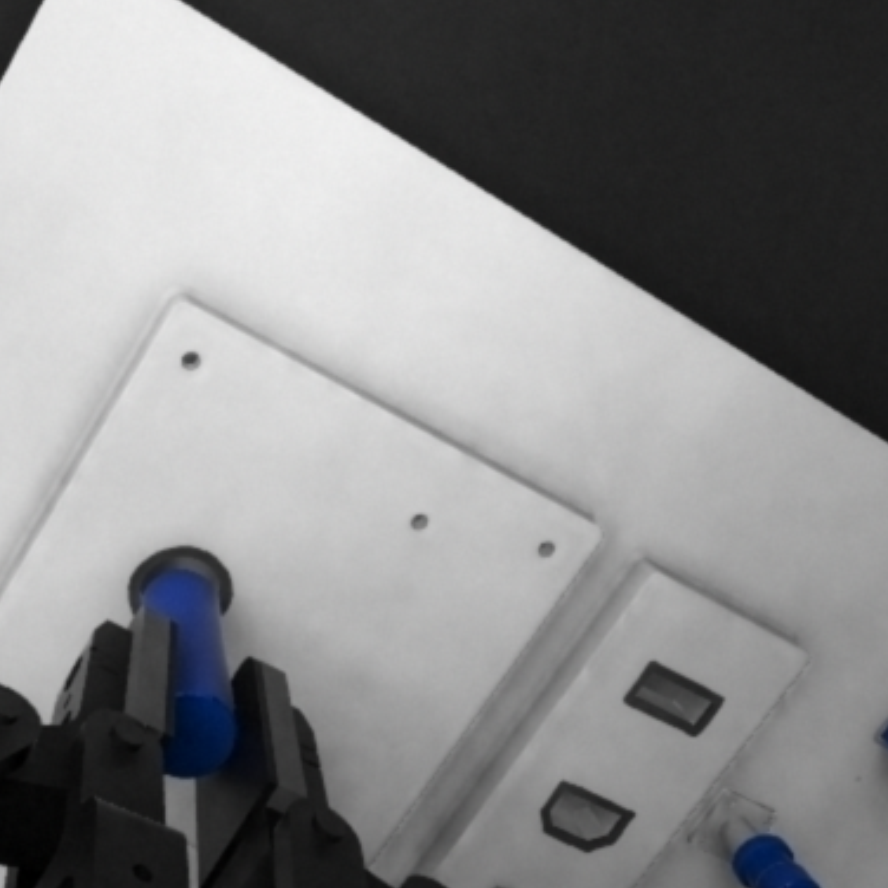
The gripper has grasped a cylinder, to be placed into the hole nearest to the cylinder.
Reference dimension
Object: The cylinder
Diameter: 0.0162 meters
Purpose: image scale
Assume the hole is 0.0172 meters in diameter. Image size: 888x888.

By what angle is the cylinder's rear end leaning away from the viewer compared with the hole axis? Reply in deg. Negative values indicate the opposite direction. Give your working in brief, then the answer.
If it were straight, the cylinder would be seen about 30° from end-on
It's seen about 26° from end-on
Its rear end leans 30 - 26 = 4° toward the viewer, so its leading end points away from the viewer
Final answer: -4

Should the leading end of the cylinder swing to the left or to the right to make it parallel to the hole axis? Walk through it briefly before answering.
Leading end at (179, 604)
30 mm back along its center line: (185, 678)
If it were straight, that would be at (195, 688)
The difference has a component of 8.2 px to the left
At about 5.52 px/mm, that's 8.2 / 5.52 = 1.5 mm
Its rear end leans asin(1.5 / 30) = 3° that way, so its leading end points to the right
Final answer: Left

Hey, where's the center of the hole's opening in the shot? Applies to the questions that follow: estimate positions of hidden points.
(179, 593)

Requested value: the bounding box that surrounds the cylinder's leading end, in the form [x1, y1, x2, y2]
[140, 568, 218, 640]

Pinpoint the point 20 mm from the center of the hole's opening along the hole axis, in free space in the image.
(189, 644)

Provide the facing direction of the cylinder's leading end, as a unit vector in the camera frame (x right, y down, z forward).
[-0.07, -0.23, 0.97]

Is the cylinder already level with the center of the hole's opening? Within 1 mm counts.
No

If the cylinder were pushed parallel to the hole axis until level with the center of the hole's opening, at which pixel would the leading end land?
(178, 595)
